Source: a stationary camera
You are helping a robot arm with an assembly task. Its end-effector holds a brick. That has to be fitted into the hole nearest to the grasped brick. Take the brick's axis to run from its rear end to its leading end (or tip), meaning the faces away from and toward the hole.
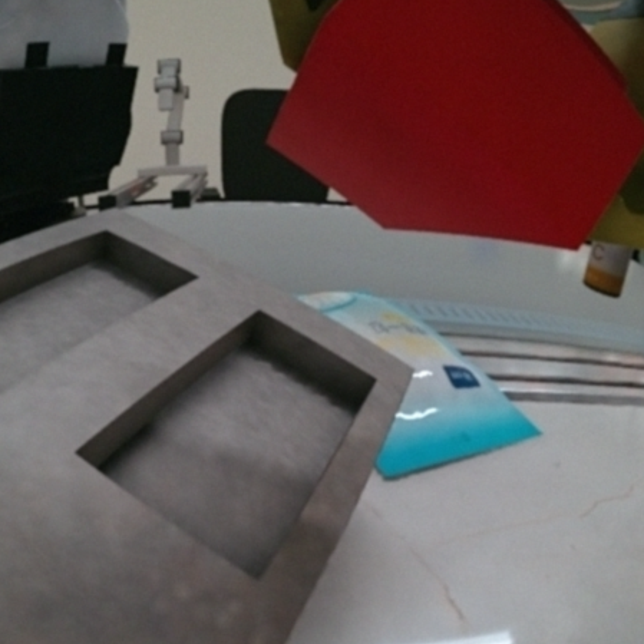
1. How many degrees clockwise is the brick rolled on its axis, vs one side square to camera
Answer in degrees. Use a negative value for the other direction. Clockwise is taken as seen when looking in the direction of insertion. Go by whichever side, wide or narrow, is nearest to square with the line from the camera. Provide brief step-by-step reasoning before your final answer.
Across its leading end, its midline runs from (281, 105) to (446, 234)
Square to the camera, that would run from (281, 110) to (452, 234)
So it's rolled about 9° anticlockwise
Final answer: -9

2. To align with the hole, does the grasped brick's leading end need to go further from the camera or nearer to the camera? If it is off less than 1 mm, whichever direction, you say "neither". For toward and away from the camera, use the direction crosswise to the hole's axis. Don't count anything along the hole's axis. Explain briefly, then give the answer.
Leading end at (369, 168), hole at (259, 406)
Gap along the axis ≈ 50.9 mm
Pushed straight in, it lands at (260, 407)
Its miss has a component of 0.1 px nearer to the camera
Scale that way ≈ 3.15 px/mm
Offset = 0.1 / 3.15 = 0.0 mm
Final answer: neither

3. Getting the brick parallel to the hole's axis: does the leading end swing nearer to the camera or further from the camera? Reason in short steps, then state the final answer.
If it were straight, the brick would be seen about 82° from end-on
It's seen about 106° from end-on
Its rear end leans 106 - 82 = 24° further from the camera, so its leading end points nearer to the camera
Final answer: Further

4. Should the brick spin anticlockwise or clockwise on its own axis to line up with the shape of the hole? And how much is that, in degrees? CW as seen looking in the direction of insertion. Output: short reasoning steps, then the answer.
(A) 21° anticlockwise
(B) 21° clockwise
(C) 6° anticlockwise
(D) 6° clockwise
Across its leading end, its midline runs from (281, 105) to (446, 234)
Matched to the hole, that would run from (283, 118) to (458, 231)
So it's rolled about 21° anticlockwise
Final answer: B

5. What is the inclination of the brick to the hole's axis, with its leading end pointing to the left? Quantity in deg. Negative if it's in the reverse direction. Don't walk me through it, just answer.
12

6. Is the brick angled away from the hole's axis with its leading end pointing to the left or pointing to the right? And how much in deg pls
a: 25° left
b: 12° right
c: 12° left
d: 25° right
c

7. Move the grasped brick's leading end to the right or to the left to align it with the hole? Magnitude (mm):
Left, 0.2 mm
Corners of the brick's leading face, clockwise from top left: (323, 16), (579, 253), (384, 230), (265, 142)
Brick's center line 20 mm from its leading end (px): (439, 80)
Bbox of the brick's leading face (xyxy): [265, 16, 579, 253]
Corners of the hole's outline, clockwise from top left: (73, 452), (259, 309), (377, 379), (260, 581)
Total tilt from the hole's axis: 26°
